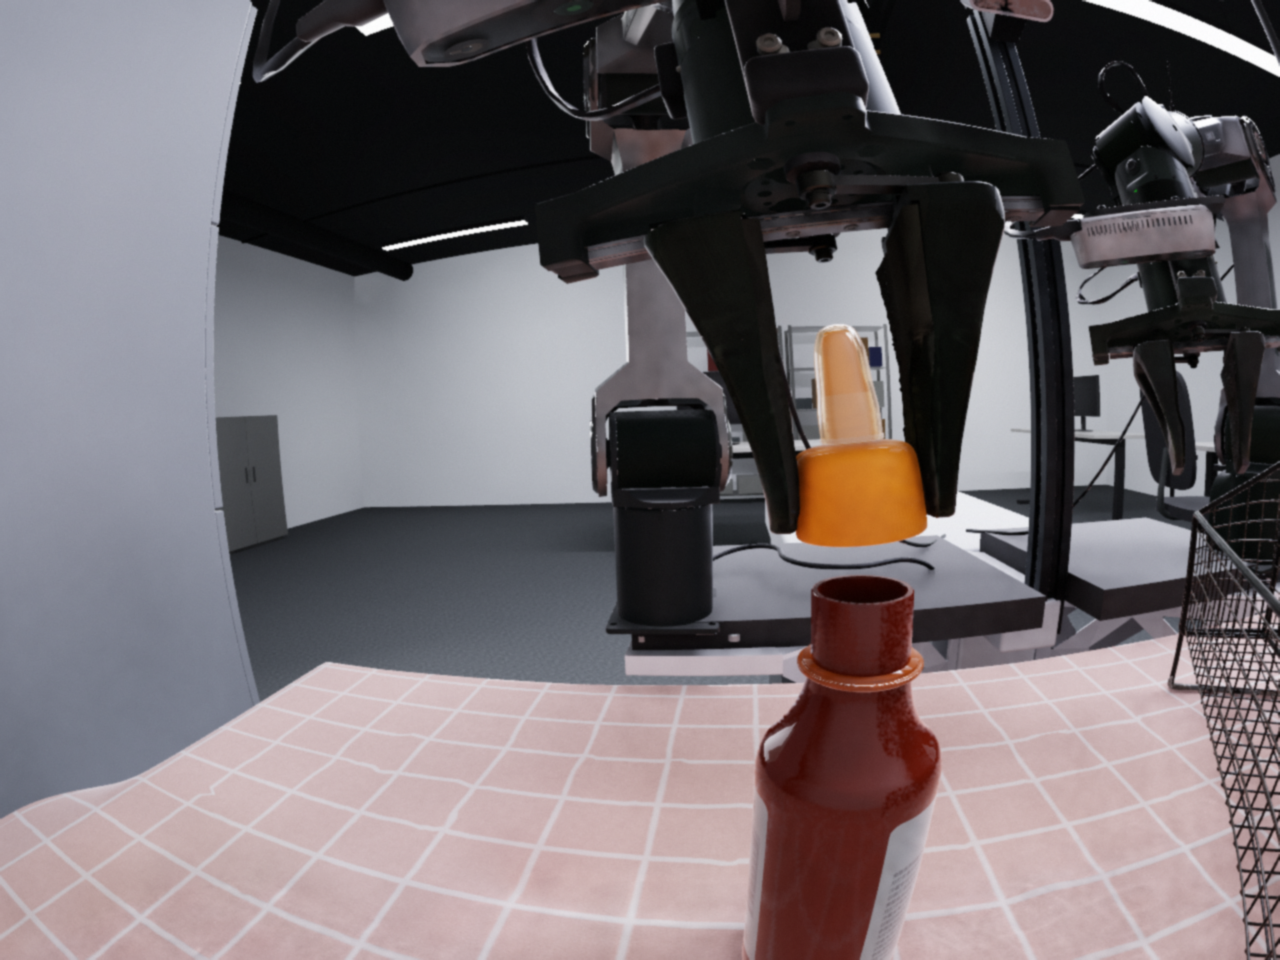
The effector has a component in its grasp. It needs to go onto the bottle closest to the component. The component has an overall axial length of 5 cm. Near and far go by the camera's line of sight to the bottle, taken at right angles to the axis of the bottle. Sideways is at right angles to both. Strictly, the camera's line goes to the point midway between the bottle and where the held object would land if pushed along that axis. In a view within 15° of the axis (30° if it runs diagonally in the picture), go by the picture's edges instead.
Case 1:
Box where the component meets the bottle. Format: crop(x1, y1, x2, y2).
crop(620, 270, 1110, 760)
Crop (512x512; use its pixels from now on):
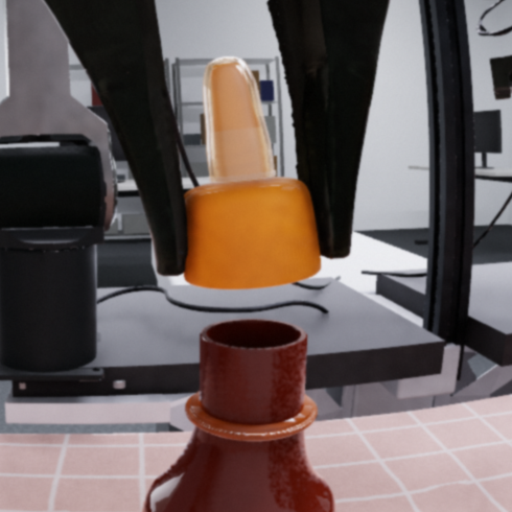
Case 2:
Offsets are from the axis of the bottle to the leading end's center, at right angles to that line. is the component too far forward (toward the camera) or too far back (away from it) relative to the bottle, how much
too far back, 5.3 mm
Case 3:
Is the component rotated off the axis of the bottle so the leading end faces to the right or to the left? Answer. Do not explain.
Right
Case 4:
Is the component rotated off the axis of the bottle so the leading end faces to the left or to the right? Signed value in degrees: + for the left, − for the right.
-5
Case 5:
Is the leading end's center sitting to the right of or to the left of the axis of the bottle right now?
Left
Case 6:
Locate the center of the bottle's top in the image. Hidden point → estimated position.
[253, 332]
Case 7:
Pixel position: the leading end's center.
[252, 273]
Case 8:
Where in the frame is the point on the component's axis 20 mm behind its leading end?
[245, 186]
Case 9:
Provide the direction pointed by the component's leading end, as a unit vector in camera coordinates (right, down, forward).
[0.13, 0.99, 0.08]
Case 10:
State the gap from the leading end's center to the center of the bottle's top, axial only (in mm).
12.6
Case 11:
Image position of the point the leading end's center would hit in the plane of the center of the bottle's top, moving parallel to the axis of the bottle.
[251, 326]
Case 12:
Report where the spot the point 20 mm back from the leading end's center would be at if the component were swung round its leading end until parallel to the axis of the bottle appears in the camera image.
[252, 186]
